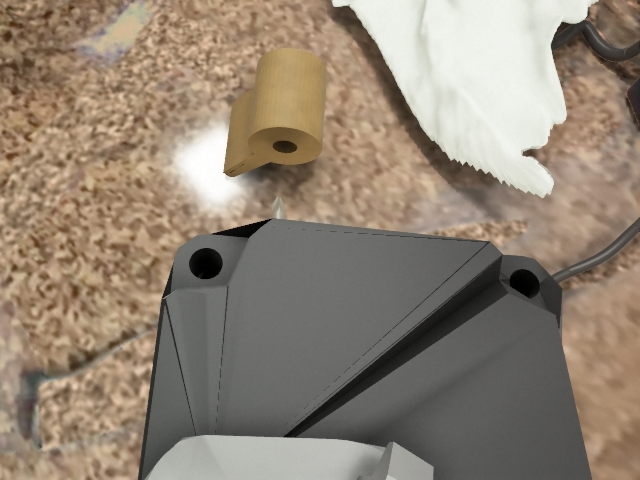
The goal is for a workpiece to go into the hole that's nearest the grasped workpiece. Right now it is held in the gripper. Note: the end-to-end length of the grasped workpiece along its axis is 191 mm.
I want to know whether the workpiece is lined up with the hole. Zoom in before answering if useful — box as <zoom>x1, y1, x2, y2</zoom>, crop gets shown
<zoom>240, 110, 360, 230</zoom>
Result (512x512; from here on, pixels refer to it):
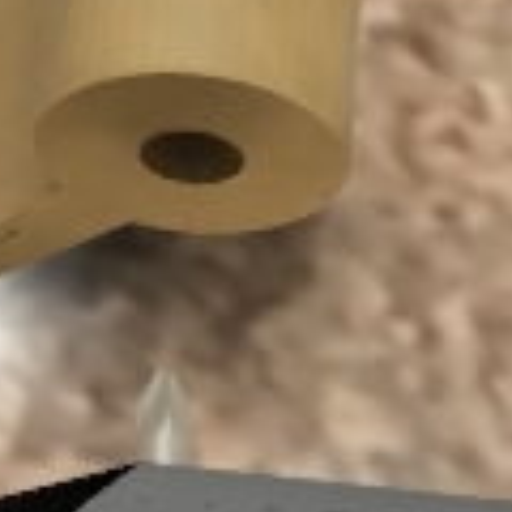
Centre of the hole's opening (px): (192, 157)
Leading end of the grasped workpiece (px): (165, 370)
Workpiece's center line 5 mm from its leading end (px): (164, 411)
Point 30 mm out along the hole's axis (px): (166, 437)
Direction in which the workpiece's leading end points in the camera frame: [-0.03, -0.79, 0.61]
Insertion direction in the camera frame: [0.06, -0.93, 0.36]
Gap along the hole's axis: 25.1 mm
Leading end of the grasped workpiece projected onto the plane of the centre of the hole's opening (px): (187, 134)
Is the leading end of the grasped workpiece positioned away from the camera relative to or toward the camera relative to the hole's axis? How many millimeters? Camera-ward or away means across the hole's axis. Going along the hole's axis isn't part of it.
Toward, 4.4 mm
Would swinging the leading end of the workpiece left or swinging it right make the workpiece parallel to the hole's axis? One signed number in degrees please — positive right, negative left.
+2.9
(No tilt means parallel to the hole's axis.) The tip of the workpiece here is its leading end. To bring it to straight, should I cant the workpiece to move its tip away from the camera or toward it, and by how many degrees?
Tip toward the camera, 17.2°
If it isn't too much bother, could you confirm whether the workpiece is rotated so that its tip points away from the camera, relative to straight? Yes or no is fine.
Yes
